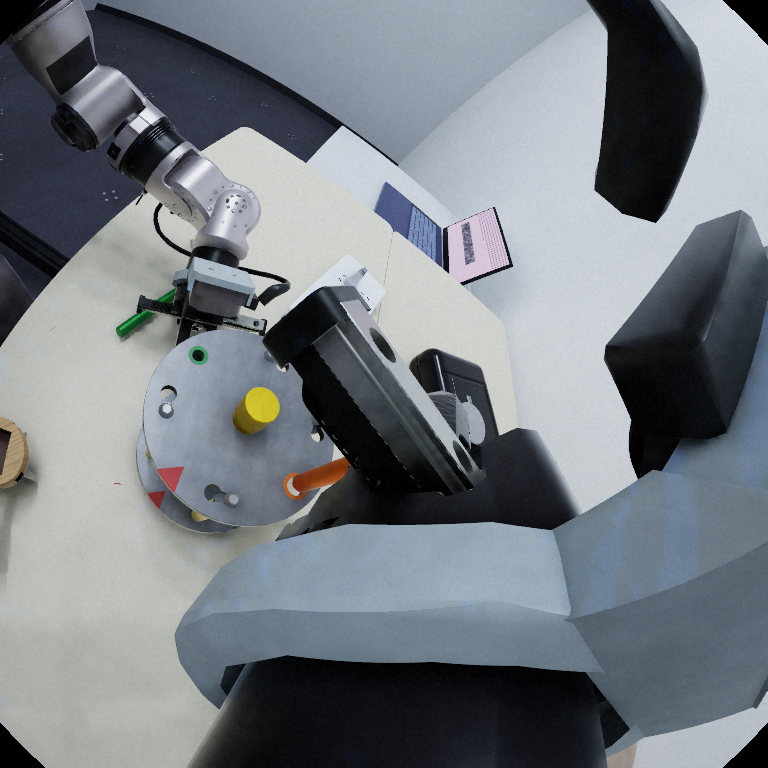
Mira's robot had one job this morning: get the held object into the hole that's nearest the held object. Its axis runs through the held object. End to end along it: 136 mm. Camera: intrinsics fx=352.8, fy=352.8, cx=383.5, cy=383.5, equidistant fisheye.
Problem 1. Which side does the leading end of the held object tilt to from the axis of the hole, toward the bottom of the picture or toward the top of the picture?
Up

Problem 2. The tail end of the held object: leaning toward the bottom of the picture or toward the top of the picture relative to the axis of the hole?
Down

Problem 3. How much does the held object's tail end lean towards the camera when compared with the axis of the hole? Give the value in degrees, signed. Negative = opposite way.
+1

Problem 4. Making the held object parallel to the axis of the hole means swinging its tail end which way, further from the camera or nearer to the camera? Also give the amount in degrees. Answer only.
Further, 1 degree
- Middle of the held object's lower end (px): (298, 483)
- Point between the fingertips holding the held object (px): (447, 425)
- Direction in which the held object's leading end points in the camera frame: [-0.64, 0.37, 0.68]
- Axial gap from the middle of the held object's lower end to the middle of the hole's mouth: 3.2 mm
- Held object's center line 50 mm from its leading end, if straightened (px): (340, 467)
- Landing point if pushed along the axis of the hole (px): (296, 484)
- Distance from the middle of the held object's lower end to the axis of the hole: 1.0 mm
